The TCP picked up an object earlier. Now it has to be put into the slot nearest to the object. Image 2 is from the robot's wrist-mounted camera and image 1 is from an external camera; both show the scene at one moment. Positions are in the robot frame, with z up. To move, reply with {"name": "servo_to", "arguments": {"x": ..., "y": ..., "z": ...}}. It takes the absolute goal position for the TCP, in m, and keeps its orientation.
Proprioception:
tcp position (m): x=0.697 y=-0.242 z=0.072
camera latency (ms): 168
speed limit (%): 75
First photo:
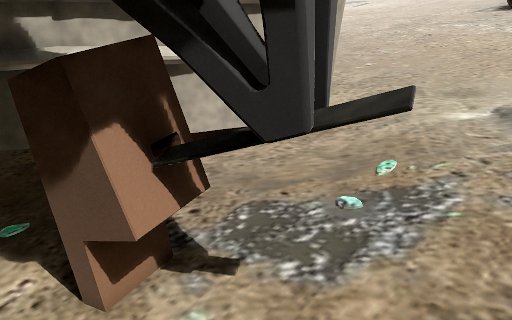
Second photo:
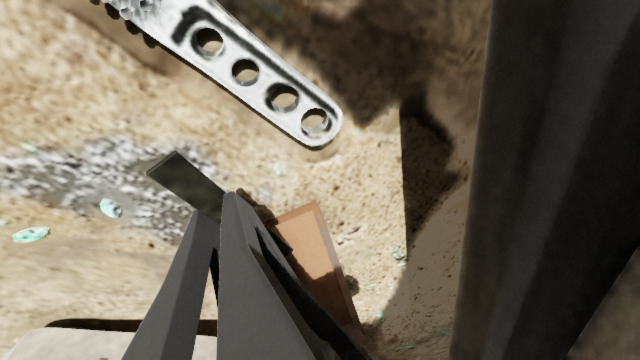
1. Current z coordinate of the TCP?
0.072 m
